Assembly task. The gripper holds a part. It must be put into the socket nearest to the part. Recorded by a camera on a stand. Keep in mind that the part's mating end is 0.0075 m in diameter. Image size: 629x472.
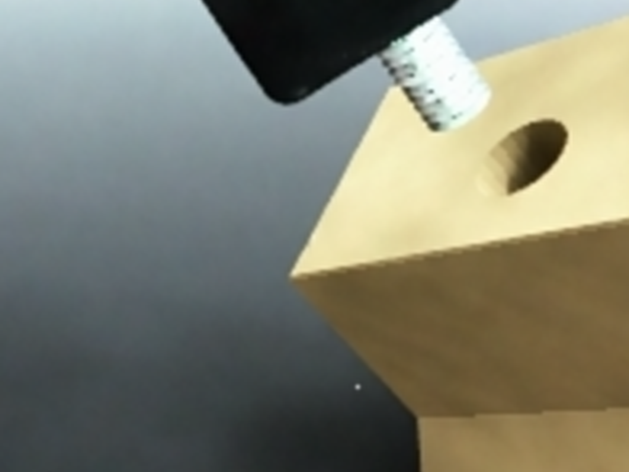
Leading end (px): [458, 107]
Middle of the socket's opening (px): [521, 157]
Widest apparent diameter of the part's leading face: 74 px
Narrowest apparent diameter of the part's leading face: 31 px
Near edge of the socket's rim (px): [539, 179]
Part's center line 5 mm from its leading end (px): [432, 71]
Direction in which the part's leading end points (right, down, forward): [0.59, 0.77, 0.25]
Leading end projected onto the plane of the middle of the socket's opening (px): [511, 171]
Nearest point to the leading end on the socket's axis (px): [468, 94]
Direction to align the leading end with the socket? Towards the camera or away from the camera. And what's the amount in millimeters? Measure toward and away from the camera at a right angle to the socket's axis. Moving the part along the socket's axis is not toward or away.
Away, 1.0 mm
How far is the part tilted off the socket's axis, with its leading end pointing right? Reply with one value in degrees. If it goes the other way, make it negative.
-4
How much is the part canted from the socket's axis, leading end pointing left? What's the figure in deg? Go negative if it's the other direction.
4
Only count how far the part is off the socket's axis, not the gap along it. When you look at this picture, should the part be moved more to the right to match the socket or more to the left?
right
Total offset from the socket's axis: 2.0 mm
